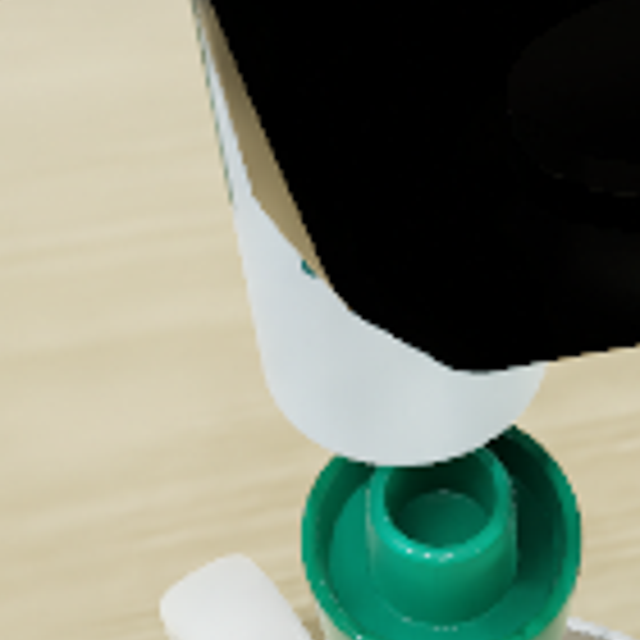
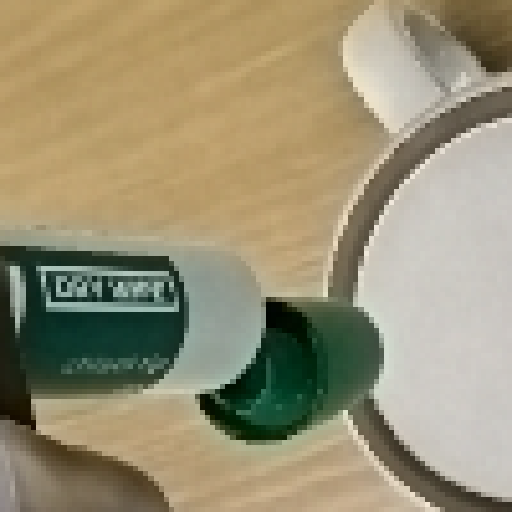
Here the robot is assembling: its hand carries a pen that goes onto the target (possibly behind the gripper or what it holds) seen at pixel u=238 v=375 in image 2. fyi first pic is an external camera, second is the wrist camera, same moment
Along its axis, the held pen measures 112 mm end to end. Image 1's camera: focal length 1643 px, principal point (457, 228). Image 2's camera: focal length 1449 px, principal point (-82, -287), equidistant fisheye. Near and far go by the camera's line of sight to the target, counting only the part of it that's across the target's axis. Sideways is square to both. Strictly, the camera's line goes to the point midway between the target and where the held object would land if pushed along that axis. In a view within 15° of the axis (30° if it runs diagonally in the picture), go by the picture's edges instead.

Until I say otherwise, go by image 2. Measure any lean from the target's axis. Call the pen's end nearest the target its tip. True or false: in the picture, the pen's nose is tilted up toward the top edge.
False
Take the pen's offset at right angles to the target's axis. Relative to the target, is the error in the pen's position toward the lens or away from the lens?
Away from the lens
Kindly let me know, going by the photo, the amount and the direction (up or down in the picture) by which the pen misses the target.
Up, 8 mm
